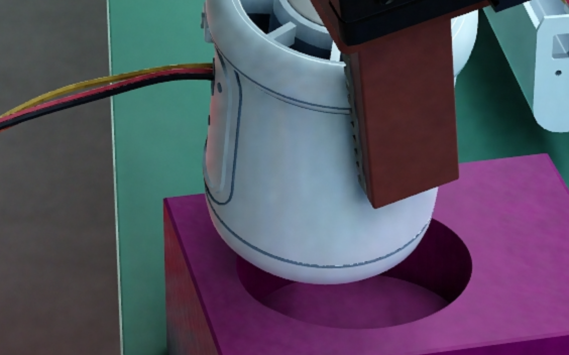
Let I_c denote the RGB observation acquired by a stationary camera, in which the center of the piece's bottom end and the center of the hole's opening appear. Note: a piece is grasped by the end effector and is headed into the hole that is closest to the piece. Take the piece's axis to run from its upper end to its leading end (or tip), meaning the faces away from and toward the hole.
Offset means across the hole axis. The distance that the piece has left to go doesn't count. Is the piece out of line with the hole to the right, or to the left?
left
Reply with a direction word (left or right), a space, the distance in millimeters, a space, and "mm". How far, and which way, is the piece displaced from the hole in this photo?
left 8.3 mm
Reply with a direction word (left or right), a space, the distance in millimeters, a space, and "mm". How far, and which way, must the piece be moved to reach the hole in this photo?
right 8.3 mm
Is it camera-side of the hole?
No.
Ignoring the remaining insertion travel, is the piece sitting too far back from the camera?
Yes.
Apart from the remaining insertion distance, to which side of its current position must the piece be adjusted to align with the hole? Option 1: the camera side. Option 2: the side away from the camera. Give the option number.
1
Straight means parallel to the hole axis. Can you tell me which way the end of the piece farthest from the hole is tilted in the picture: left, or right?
Right
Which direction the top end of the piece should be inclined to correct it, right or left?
It should be inclined to the left.
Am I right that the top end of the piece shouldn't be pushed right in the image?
Yes
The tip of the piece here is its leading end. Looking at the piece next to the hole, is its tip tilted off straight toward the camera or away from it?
Its tip is tilted off away from the camera.
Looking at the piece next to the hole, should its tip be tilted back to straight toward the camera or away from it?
Its tip should be tilted back toward the camera.
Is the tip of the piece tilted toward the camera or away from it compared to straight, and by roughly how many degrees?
Away from the camera, 12.2°
